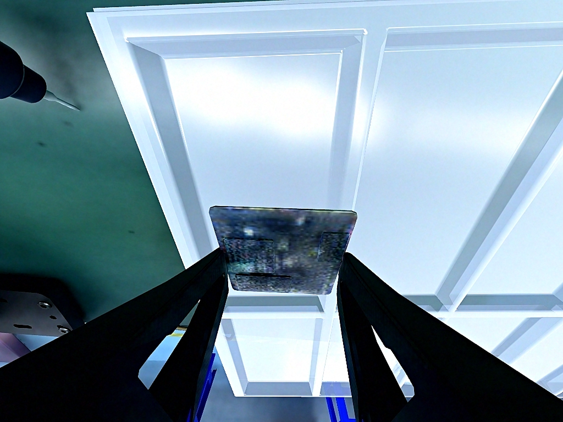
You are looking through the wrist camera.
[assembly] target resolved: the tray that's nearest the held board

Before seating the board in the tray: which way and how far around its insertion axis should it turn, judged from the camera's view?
counterclockwise 2°

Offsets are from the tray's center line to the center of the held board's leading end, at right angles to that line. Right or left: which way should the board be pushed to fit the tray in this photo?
It should be pushed to the left.

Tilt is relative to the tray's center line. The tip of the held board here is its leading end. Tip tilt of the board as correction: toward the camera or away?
As correction, the tip should be tilted 10° away from the camera.

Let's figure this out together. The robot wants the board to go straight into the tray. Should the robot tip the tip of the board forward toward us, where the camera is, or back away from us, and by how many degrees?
Back away from us, 10 degrees.

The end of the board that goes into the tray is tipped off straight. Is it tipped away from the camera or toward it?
toward
